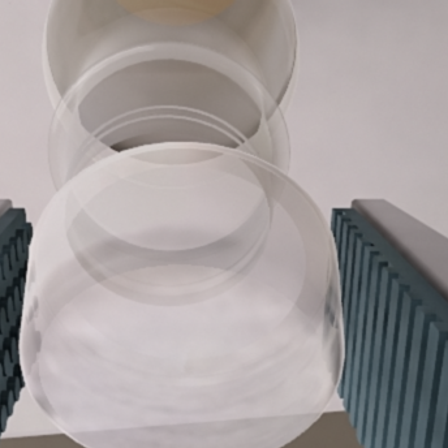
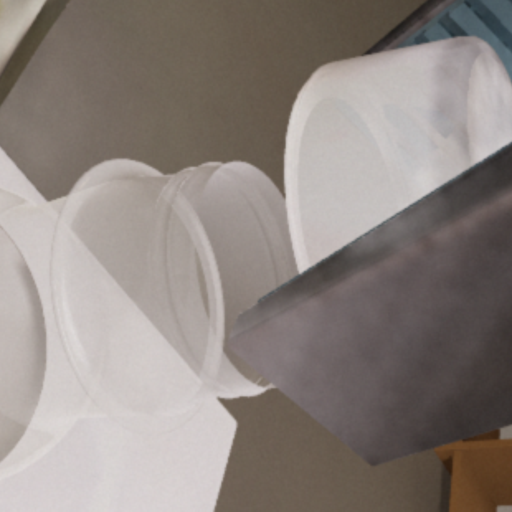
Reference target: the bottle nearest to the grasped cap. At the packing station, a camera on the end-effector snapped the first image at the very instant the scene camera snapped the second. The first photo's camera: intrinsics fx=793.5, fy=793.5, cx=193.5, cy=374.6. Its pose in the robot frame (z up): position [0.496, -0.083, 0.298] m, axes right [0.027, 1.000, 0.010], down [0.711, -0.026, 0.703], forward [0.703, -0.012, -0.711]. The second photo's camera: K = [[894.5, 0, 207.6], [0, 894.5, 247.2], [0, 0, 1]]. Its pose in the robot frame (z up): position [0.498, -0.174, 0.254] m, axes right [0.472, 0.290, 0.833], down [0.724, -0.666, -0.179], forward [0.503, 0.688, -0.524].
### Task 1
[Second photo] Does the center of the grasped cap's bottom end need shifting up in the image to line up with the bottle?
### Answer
no

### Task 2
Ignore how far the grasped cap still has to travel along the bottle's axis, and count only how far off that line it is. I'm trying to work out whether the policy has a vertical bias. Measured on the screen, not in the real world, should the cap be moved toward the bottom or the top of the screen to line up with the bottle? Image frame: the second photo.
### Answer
Bottom
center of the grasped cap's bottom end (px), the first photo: [183, 273]
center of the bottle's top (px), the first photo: [168, 216]
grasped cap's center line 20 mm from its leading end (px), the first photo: [181, 376]
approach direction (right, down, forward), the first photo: [-0.01, -0.70, 0.71]
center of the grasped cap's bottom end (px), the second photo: [357, 224]
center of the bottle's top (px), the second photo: [241, 276]
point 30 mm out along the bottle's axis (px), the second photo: [446, 237]
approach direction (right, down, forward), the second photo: [-0.83, 0.18, 0.52]
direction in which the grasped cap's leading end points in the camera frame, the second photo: [-0.84, 0.15, 0.52]
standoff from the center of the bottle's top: 18.7 mm
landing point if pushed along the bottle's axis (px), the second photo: [236, 250]
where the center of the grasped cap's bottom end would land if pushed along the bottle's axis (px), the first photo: [183, 200]
